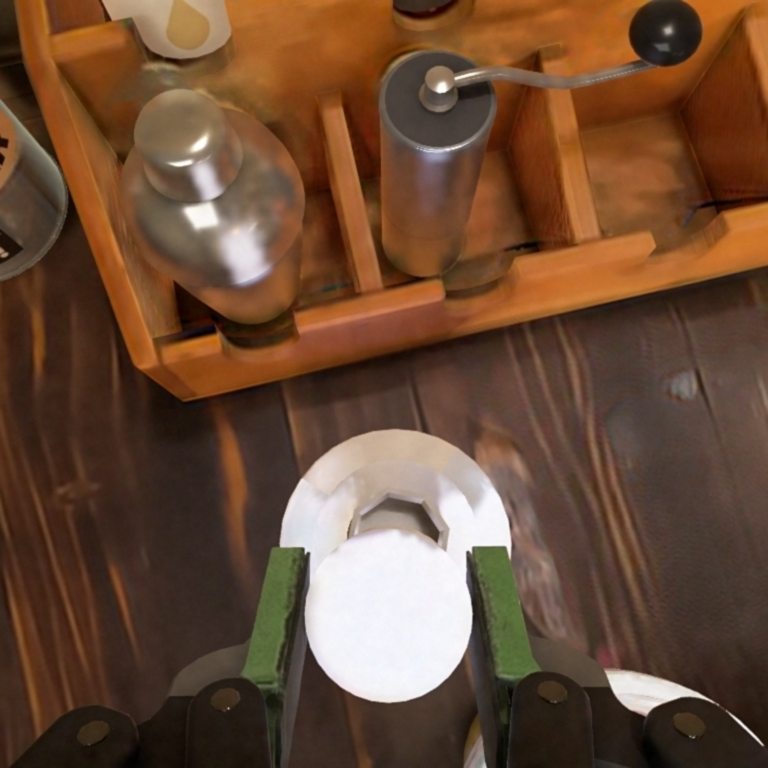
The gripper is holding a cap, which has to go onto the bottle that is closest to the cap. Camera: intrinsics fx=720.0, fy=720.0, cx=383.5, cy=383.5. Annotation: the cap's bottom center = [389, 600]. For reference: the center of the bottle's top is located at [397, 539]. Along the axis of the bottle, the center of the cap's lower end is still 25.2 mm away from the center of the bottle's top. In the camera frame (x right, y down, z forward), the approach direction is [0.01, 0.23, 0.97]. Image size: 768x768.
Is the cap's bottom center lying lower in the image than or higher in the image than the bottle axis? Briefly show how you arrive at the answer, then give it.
Bottom at [389, 600], bottle at [397, 539]
Gap along the axis ≈ 25.2 mm
Pushed straight on, it lands at [389, 594]
Its miss has a component of 55.7 px down in the image
Scale that way ≈ 3.99 px/mm
Offset = 55.7 / 3.99 = 14.0 mm
Answer: lower
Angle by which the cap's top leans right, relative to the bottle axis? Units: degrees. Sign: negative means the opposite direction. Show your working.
Bottom at [389, 600]
20 mm back along its center line: [388, 615]
If it were straight, that would be at [390, 607]
The difference has a component of 2.0 px left
At about 5.12 px/mm, that's 2.0 / 5.12 = 0.4 mm
Its top leans asin(0.4 / 20) = 1° that way, so its bottom points right
Answer: -1
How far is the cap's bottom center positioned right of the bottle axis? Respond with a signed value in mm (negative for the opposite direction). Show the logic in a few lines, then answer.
Bottom at [389, 600], bottle at [397, 539]
Gap along the axis ≈ 25.2 mm
Pushed straight on, it lands at [389, 594]
Its miss has a component of 8.5 px left
Scale that way ≈ 3.87 px/mm
Offset = 8.5 / 3.87 = 2.2 mm
Answer: -2.2
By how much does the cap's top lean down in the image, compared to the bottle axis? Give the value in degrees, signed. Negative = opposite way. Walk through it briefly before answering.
Bottom at [389, 600]
20 mm back along its center line: [388, 615]
If it were straight, that would be at [390, 607]
The difference has a component of 8.0 px down in the image
At about 5.36 px/mm, that's 8.0 / 5.36 = 1.5 mm
Its top leans asin(1.5 / 20) = 4° that way, so its bottom points up in the image
Answer: 4
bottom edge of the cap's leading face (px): [390, 679]
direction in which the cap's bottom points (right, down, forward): [0.03, 0.16, 0.99]
